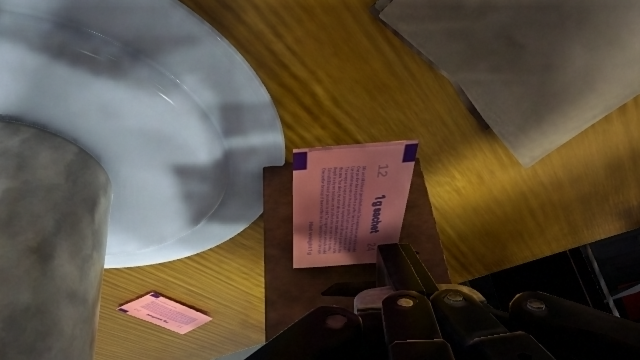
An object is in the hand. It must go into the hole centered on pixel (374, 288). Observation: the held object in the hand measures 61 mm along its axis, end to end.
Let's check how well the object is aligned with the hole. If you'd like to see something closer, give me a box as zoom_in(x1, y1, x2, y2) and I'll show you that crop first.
zoom_in(170, 80, 450, 360)
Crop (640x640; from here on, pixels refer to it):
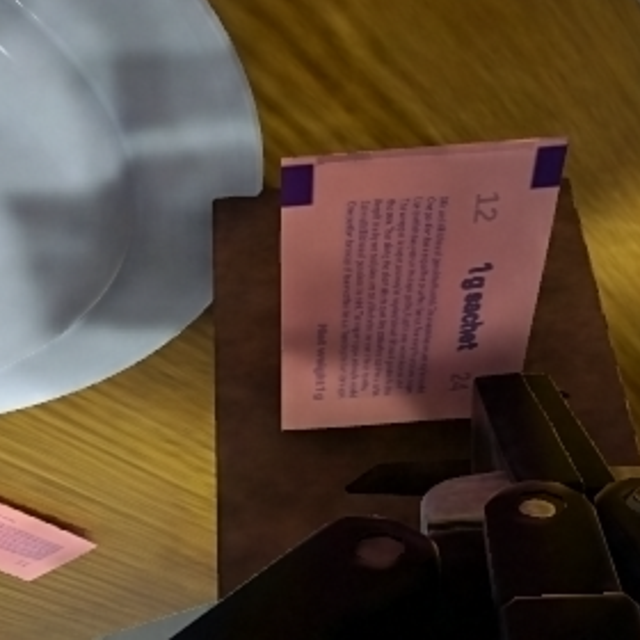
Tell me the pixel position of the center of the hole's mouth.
(467, 477)
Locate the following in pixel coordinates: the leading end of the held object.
(398, 422)
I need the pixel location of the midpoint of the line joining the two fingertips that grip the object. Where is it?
(506, 429)
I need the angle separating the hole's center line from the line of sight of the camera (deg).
26
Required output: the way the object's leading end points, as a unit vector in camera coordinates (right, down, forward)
[-0.02, 0.63, 0.77]
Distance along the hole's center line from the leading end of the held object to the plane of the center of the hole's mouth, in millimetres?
10.2 mm
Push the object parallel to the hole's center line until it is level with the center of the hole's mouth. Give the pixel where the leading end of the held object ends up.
(393, 452)
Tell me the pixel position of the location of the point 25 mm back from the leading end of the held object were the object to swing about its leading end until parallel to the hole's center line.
(413, 335)
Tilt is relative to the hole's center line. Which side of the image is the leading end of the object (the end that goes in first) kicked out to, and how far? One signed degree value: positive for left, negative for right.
-2°
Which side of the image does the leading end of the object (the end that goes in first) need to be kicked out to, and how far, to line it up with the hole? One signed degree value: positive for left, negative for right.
2°
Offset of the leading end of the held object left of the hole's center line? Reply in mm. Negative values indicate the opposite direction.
+12.2
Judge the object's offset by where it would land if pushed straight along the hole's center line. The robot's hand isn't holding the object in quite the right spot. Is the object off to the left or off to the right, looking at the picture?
It's off to the left.
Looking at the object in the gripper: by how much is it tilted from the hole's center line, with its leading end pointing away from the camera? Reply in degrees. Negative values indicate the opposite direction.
-2
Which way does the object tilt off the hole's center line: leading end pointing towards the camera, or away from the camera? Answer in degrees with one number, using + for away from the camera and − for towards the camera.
-2
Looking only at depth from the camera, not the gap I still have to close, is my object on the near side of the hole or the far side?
It's on the far side.
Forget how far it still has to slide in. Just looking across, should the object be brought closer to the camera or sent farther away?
closer
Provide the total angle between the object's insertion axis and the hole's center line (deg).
2
